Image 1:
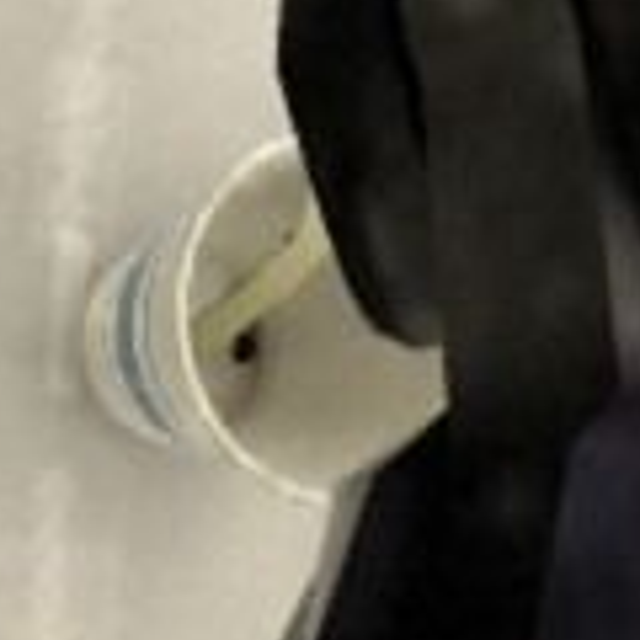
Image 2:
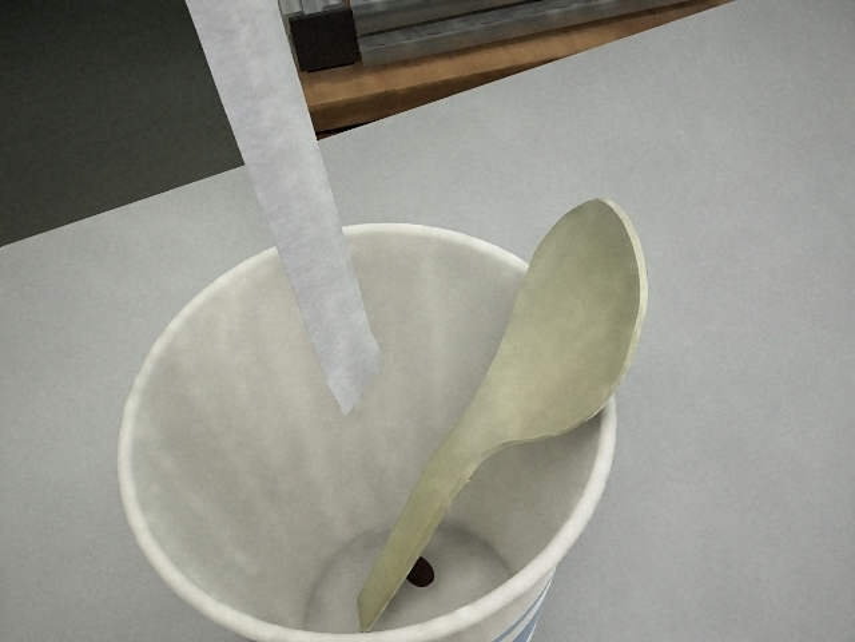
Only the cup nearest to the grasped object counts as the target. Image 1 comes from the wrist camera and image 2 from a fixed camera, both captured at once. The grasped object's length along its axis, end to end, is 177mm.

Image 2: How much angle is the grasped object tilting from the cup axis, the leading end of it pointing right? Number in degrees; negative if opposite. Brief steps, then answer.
Leading end at (364, 390)
50 mm back along its center line: (298, 187)
If it were straight, that would be at (317, 180)
The difference has a component of 20.2 px left
At about 7.41 px/mm, that's 20.2 / 7.41 = 2.7 mm
Its back end leans asin(2.7 / 50) = 3° that way, so its leading end points right
=> +3

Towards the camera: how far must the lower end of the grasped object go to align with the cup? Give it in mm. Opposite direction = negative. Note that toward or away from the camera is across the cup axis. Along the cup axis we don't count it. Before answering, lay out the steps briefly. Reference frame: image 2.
Image 2: leading end at (364, 390), cup at (362, 400)
Image 1: leading end at (351, 311), cup at (352, 316)
Let g be the gap along the axis, d the offset away from image 2's camera, and s the offset to the right in image 2
s ≈ 0.6 mm
In image 2 it looks 1.7 mm out along the axis: 0.57 g + 0.82 d = 1.7
In image 1 it looks -0.1 mm out along the axis: 0.52 g - 0.78 d + 0.34 s = -0.1
Solving: g = 1.2 mm, d = 1.2 mm
=> +1.2

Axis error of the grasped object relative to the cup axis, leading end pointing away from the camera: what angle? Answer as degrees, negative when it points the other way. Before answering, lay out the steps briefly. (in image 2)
If it were straight, the grasped object would be seen about 36° from end-on
It's seen about 35° from end-on
Its back end leans 36 - 35 = 1° towards the camera, so its leading end points away from the camera
=> +1

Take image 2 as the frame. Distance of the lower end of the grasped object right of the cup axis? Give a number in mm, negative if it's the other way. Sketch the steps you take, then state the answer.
Leading end at (364, 390), cup at (362, 400)
Gap along the axis ≈ 1.2 mm
Pushed straight in, it lands at (365, 394)
Its miss has a component of 3.6 px right
Scale that way ≈ 5.6 px/mm
Offset = 3.6 / 5.6 = 0.6 mm
=> +0.6
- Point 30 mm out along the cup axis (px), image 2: (337, 290)
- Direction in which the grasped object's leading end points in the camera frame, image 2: [0.12, 0.61, 0.78]
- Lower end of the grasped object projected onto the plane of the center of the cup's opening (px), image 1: (348, 312)

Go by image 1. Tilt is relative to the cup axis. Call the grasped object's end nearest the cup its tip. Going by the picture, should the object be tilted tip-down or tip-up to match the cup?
tip-down

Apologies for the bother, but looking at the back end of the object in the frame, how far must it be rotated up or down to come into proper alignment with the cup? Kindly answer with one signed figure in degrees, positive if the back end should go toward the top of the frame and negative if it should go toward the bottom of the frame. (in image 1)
+3°
